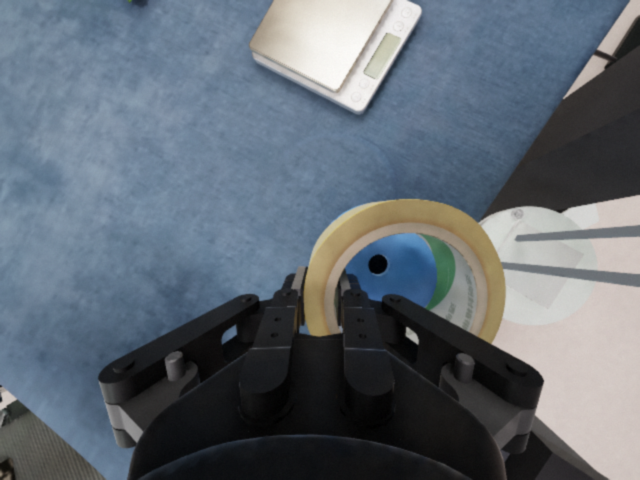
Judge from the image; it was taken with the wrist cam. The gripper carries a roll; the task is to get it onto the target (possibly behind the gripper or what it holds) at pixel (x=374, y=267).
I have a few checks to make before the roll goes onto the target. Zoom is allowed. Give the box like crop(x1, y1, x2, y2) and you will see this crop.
crop(270, 150, 530, 410)
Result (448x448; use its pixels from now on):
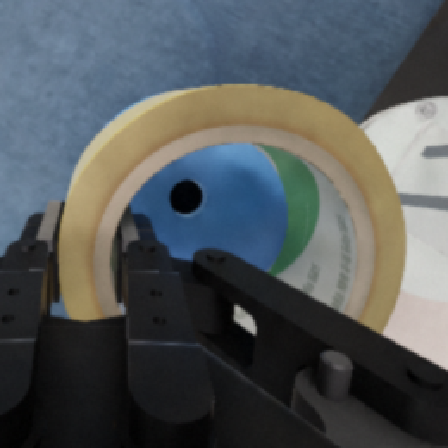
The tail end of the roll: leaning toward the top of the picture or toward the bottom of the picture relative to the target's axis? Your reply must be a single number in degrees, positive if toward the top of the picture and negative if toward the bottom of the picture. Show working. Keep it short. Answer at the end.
Leading end at (194, 216)
30 mm back along its center line: (215, 242)
If it were straight, that would be at (205, 226)
The difference has a component of 16.0 px toward the bottom of the picture
At about 2.85 px/mm, that's 16.0 / 2.85 = 5.6 mm
Its tail end leans asin(5.6 / 30) = 11° that way, so its leading end points toward the top of the picture
Answer: -11
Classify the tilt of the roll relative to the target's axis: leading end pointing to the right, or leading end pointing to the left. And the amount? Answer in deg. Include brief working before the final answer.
Leading end at (194, 216)
30 mm back along its center line: (215, 242)
If it were straight, that would be at (205, 226)
The difference has a component of 10.2 px to the right
At about 2.93 px/mm, that's 10.2 / 2.93 = 3.5 mm
Its tail end leans asin(3.5 / 30) = 7° that way, so its leading end points to the left
Answer: Left, 7°
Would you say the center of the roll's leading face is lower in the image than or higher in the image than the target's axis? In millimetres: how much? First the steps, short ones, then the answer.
Leading end at (194, 216), target at (180, 202)
Gap along the axis ≈ 25.4 mm
Pushed straight on, it lands at (187, 210)
Its miss has a component of 8.1 px toward the bottom of the picture
Scale that way ≈ 2.05 px/mm
Offset = 8.1 / 2.05 = 4.0 mm
Answer: Lower, 4.0 mm
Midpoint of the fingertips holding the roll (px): (88, 231)
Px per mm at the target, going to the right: 2.1
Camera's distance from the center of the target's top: 20.4 cm
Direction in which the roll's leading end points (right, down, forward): [0.02, -0.15, 0.99]
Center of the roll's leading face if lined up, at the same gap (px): (185, 207)
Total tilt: 13°
